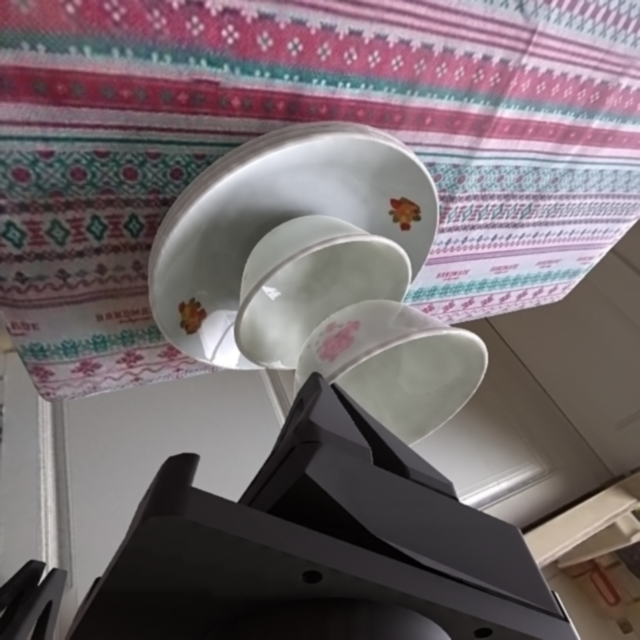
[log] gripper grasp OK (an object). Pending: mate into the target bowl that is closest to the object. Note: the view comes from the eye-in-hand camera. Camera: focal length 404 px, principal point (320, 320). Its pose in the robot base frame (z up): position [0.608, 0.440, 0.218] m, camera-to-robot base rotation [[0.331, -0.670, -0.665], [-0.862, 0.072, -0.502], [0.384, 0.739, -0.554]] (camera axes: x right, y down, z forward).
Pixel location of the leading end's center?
(349, 335)
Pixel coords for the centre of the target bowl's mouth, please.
(328, 312)
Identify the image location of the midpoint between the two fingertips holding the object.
(315, 385)
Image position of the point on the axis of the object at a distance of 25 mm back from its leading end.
(368, 366)
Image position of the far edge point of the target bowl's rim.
(349, 349)
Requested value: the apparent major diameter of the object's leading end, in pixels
92
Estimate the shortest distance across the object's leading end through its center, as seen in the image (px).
56
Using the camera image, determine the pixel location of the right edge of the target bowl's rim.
(407, 269)
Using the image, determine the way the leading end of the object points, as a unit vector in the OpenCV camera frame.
[-0.36, -0.66, 0.66]
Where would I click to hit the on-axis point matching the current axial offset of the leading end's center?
(336, 327)
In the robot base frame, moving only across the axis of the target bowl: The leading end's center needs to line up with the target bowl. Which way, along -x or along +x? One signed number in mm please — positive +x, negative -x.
8.9
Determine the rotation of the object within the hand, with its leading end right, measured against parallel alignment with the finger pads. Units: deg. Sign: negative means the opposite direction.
-26
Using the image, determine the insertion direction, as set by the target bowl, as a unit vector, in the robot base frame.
[0.00, 0.00, -1.00]
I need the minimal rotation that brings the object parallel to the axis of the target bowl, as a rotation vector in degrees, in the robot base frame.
[4, -6, 0]
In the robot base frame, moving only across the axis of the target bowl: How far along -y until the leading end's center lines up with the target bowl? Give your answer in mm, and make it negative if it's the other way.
-12.9
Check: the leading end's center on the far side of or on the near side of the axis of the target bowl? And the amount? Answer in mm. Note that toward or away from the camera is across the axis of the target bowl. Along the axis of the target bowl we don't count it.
15.1 mm to the far side
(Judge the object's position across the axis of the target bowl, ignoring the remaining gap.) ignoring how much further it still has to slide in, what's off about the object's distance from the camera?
it's too far
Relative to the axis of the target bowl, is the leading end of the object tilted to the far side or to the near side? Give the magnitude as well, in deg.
7 deg to the far side
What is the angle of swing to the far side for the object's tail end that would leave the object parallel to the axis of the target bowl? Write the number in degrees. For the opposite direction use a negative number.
7
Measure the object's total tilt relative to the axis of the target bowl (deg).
8
